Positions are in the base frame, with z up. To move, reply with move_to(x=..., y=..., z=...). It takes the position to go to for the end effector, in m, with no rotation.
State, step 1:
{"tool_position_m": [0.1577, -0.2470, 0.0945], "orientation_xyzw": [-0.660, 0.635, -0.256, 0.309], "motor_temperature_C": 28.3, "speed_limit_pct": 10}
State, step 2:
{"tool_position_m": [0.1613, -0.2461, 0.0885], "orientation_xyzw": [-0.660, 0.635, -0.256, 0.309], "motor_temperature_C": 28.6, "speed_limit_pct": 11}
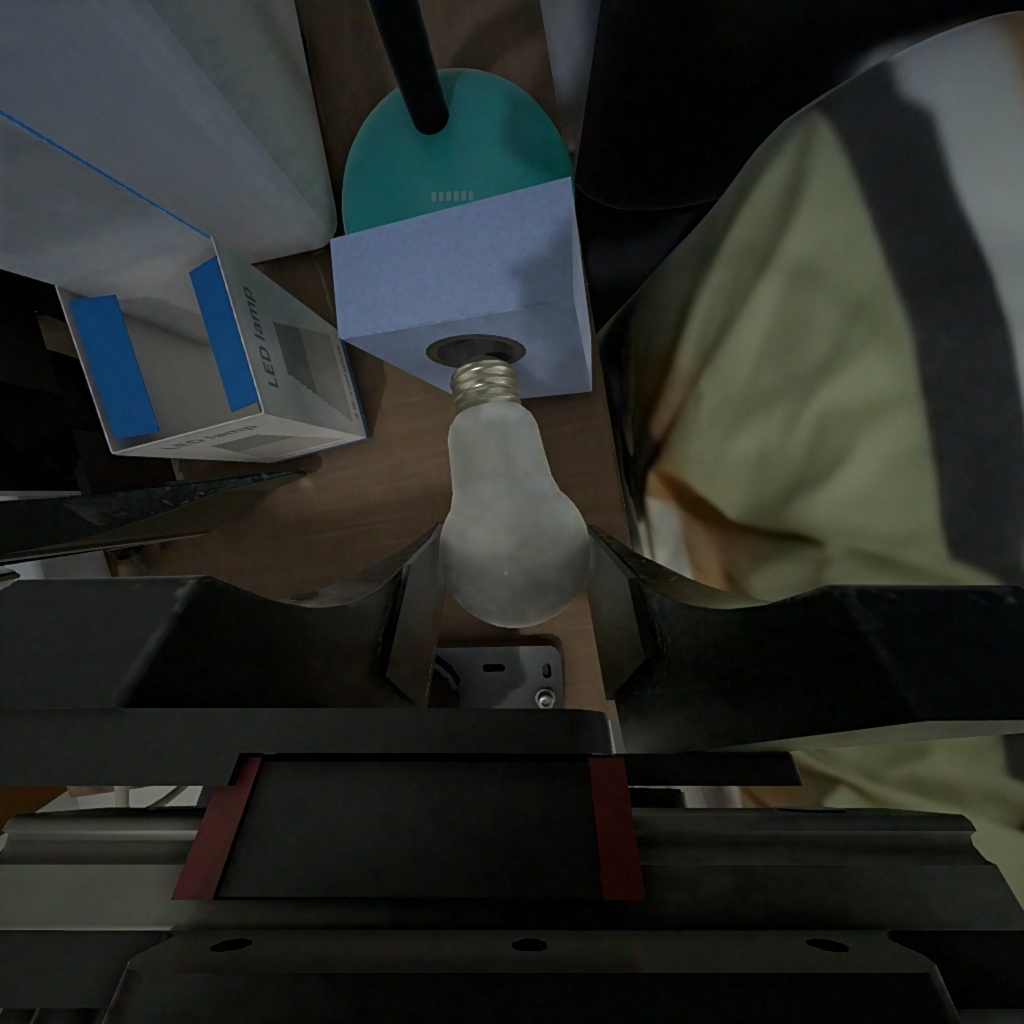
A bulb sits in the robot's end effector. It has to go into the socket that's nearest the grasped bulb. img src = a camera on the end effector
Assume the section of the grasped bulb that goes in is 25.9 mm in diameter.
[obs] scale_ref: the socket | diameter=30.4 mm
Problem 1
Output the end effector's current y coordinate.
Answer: -0.2461 m

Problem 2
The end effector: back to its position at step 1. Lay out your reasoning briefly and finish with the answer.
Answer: Now at [0.1613, -0.2461, 0.0885]
Move by [-0.0036, -0.0009, 0.0060]
x: 0.1613 - 0.0036 = 0.1577
y: -0.2461 - 0.0009 = -0.2470
z: 0.0885 + 0.0060 = 0.0945
Final answer: move_to(x=0.1577, y=-0.2470, z=0.0945)

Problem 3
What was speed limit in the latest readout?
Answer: 11%
